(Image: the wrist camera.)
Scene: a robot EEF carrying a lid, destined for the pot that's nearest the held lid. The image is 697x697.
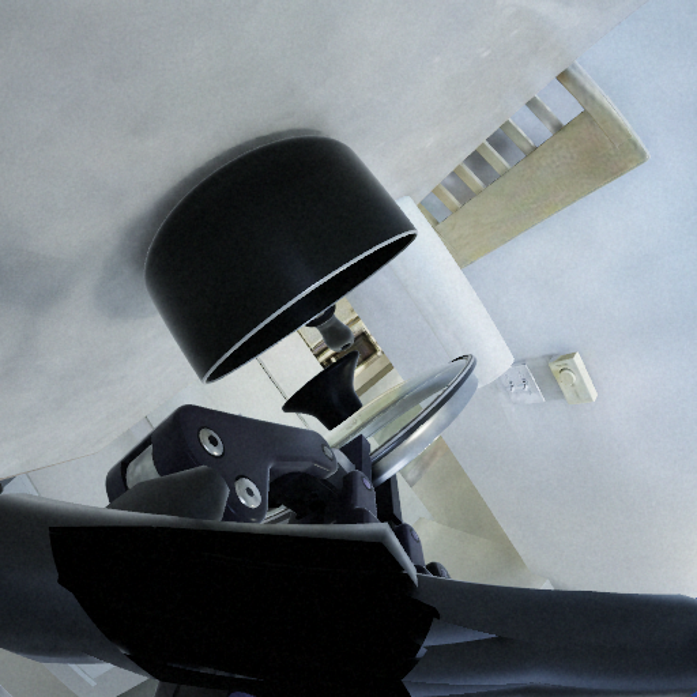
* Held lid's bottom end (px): (315, 376)
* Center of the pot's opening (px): (312, 309)
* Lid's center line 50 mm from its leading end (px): (362, 439)
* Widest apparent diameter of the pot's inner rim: 257 px
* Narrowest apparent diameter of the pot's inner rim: 24 px
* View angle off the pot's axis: 85 degrees
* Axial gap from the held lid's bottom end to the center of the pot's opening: 35.5 mm
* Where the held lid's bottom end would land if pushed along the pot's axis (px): (282, 331)
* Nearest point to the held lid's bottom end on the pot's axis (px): (344, 355)

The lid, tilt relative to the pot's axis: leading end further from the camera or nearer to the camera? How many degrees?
Further, 10 degrees

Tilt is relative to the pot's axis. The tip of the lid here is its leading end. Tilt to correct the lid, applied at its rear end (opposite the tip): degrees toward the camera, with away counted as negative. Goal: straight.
-10°

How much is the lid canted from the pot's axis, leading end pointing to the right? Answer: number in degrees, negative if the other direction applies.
-1
